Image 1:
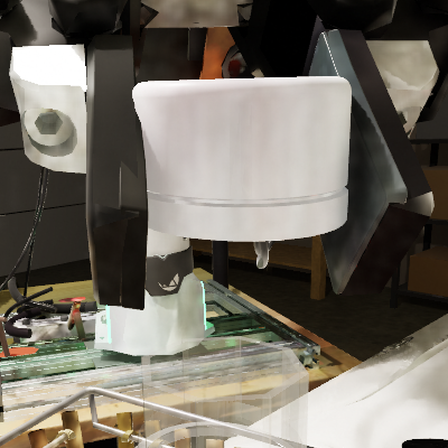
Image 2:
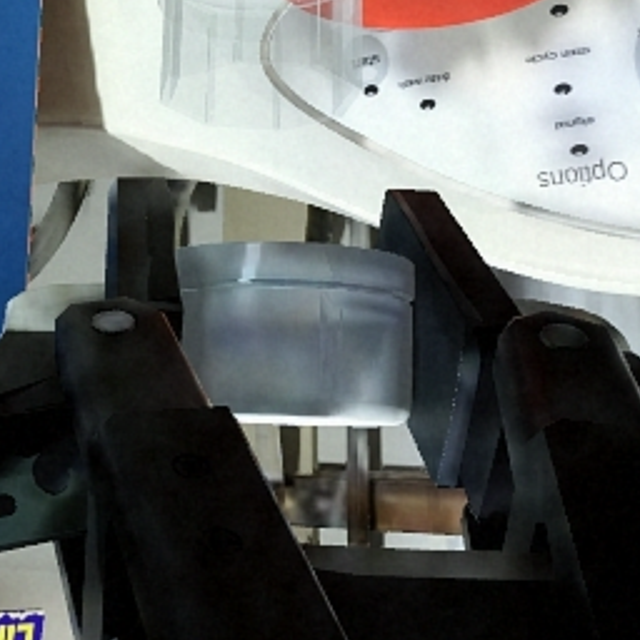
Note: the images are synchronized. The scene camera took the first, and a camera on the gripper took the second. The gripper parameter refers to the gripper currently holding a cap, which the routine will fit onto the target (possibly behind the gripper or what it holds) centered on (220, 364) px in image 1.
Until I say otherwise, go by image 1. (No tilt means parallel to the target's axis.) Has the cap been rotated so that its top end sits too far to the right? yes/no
yes

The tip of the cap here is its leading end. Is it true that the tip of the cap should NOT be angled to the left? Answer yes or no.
yes

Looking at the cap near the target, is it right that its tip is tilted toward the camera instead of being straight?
No

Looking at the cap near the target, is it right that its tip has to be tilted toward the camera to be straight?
Yes

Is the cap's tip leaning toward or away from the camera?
It's leaning away from the camera.

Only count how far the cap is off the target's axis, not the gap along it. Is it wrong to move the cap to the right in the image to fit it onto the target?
Yes

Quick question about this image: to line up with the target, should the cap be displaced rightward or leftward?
It should be displaced leftward.

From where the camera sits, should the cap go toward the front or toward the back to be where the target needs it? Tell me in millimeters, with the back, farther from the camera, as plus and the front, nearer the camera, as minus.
-3.9 mm
